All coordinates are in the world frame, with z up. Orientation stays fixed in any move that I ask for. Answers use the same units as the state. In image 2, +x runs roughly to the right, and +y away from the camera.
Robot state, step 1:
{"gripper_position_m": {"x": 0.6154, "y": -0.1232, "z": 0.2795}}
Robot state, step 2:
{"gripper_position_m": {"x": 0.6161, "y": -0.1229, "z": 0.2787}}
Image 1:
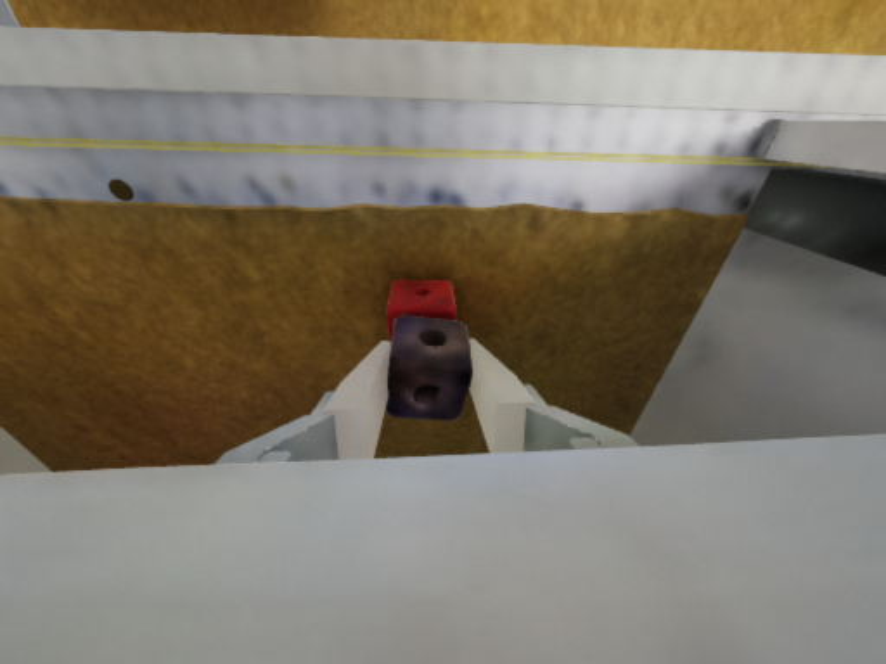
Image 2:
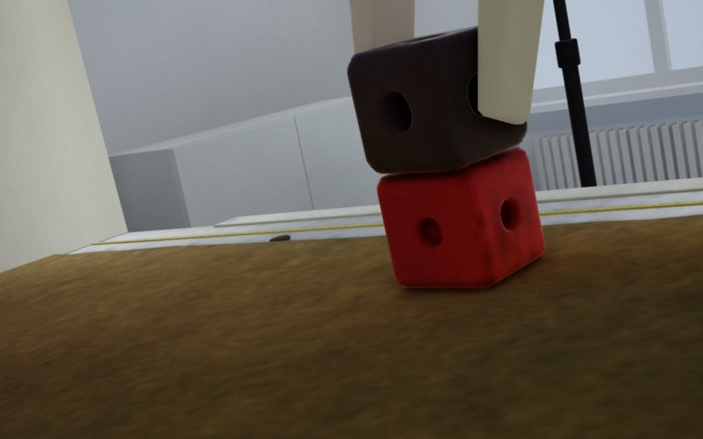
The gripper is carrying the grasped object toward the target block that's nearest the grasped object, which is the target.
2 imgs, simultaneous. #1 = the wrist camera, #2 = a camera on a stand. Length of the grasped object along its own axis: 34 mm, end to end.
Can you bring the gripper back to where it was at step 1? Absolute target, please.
{"x": 0.6154, "y": -0.1232, "z": 0.2795}
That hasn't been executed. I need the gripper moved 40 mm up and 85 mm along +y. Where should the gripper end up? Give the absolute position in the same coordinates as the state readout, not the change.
{"x": 0.6161, "y": -0.0379, "z": 0.3187}
